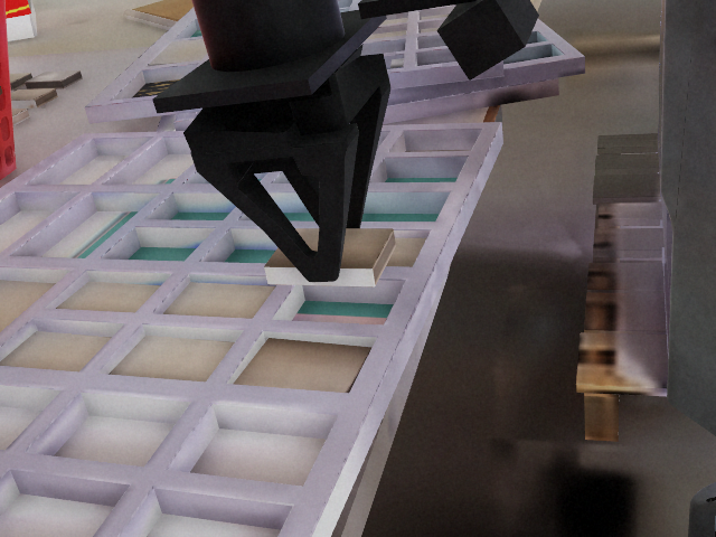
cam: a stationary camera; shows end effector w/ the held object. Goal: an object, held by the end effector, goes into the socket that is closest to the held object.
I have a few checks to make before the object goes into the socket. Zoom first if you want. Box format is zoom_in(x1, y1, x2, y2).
zoom_in(170, 180, 410, 420)
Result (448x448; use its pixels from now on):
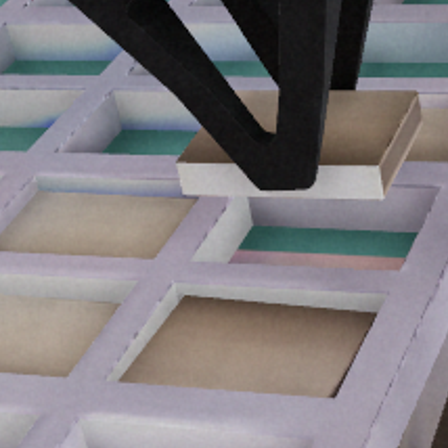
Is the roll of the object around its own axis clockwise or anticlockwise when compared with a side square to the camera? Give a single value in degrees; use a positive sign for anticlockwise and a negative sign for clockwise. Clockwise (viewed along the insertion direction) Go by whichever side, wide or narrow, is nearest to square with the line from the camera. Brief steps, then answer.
Across its bottom, its midline runs from (209, 158) to (404, 161)
Square to the camera, that would run from (202, 179) to (407, 140)
So it's rolled about 24° clockwise
So: -24
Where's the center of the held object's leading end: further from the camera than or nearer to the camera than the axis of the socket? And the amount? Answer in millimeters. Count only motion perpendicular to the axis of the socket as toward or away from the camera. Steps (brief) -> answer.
Bottom at (305, 159), socket at (316, 223)
Gap along the axis ≈ 20.1 mm
Pushed straight in, it lands at (317, 227)
Its miss has a component of 4.0 px nearer to the camera
Scale that way ≈ 1.94 px/mm
Offset = 4.0 / 1.94 = 2.1 mm
So: nearer, 2.1 mm
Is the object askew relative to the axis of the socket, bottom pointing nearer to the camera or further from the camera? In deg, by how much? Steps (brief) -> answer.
If it were straight, the object would be seen about 62° from end-on
It's seen about 61° from end-on
Its rear end leans 62 - 61 = 1° nearer to the camera, so its bottom points further from the camera
So: further, 1°
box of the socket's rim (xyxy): [187, 181, 441, 271]
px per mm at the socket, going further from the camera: 1.9
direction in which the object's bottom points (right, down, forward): [0.15, 0.86, 0.48]
